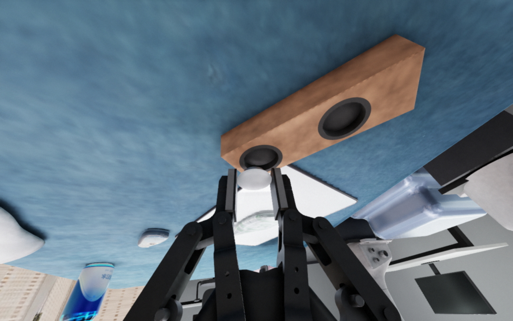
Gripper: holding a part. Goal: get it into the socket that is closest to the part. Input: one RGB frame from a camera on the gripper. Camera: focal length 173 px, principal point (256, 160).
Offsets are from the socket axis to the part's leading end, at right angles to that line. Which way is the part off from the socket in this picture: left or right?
left
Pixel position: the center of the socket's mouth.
(261, 160)
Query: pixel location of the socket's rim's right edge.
(278, 157)
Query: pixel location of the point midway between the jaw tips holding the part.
(254, 180)
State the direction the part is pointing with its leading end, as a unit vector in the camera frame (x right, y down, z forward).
[-0.06, -0.78, 0.62]
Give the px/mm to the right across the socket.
1.1
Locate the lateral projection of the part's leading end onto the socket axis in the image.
(263, 172)
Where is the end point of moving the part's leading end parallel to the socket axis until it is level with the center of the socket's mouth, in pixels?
(252, 161)
